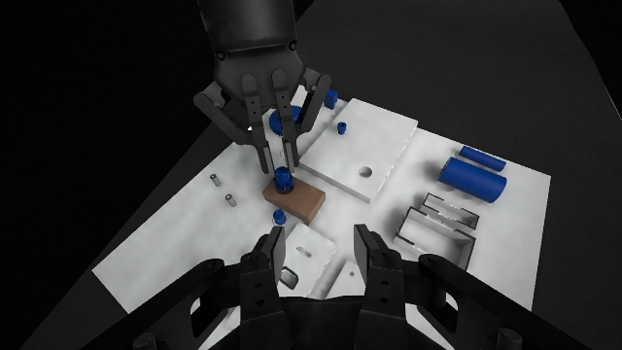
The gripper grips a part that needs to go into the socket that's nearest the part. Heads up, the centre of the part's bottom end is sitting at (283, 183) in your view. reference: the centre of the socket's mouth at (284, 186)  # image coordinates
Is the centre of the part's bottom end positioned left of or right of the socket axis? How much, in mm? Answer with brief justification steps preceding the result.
Lower end at (283, 183), socket at (284, 186)
Gap along the axis ≈ 5.8 mm
Pushed straight in, it lands at (284, 186)
Its miss has a component of 0.2 px right
Scale that way ≈ 0.85 px/mm
Offset = 0.2 / 0.85 = 0.2 mm
So: Right, 0.2 mm

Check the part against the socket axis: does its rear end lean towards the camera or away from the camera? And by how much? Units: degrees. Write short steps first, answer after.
If it were straight, the part would be seen about 34° from end-on
It's seen about 47° from end-on
Its rear end leans 47 - 34 = 13° away from the camera, so its lower end points towards the camera
So: Away, 13°
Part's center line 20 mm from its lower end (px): (281, 170)
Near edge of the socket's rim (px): (286, 194)
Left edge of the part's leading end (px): (274, 185)
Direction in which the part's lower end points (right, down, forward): [0.04, 0.75, 0.66]
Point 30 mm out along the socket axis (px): (280, 171)
